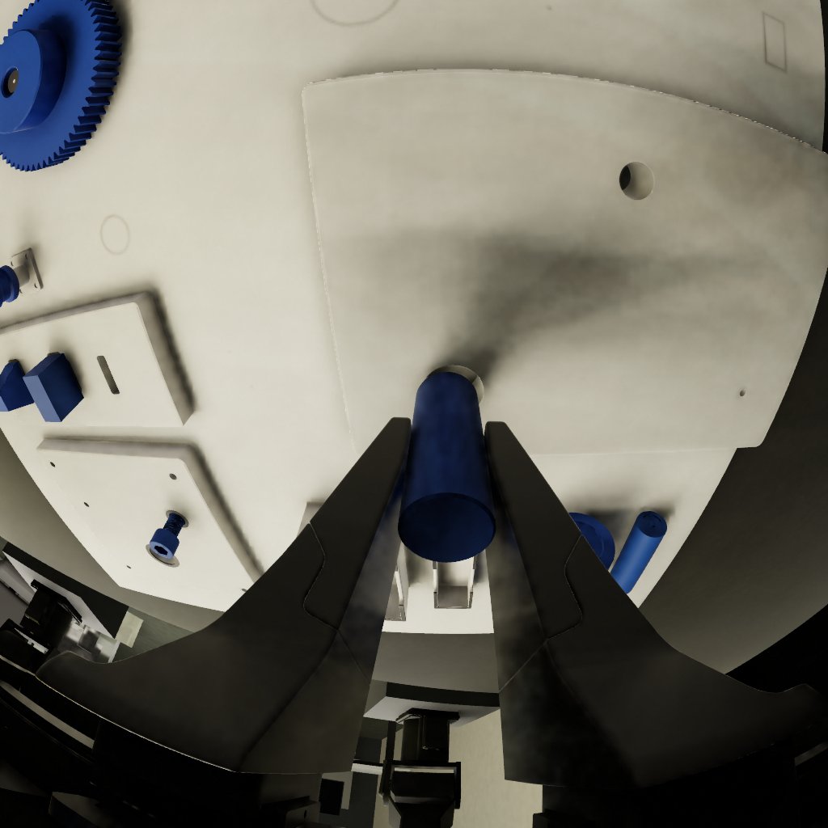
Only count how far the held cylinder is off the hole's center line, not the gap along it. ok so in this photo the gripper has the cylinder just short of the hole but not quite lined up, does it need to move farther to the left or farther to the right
farther to the right
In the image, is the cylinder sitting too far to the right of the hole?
No
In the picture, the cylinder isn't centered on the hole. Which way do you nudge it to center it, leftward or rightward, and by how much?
Rightward, 1.7 mm
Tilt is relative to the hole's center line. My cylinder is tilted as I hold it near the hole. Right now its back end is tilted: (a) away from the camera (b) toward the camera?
b
